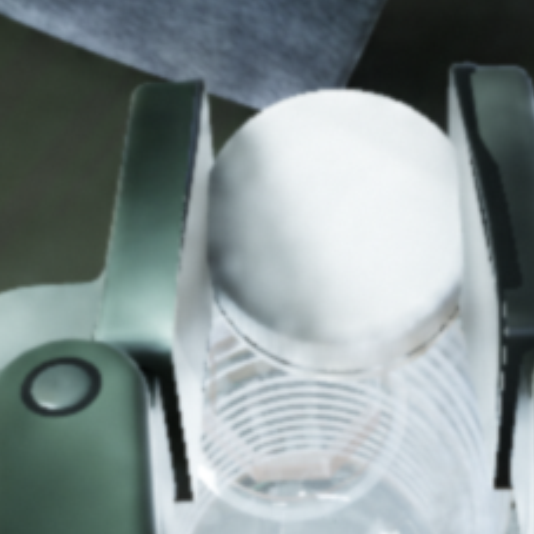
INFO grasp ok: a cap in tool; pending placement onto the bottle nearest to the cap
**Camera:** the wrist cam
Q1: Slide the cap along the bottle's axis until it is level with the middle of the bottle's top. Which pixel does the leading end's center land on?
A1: (339, 320)
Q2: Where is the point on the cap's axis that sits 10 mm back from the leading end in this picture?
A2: (338, 215)
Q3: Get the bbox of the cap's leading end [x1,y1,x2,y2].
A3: [207, 134, 473, 382]
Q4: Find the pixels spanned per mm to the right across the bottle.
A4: 8.4
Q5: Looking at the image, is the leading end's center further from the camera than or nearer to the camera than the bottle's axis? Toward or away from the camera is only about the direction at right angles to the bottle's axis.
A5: further
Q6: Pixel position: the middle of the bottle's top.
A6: (288, 374)
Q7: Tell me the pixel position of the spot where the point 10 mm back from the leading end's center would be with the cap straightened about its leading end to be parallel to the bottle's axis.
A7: (340, 215)
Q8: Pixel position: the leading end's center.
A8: (340, 253)
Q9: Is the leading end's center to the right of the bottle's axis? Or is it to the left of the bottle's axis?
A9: right
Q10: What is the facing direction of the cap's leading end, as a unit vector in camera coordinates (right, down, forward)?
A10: [0.01, 0.42, 0.91]
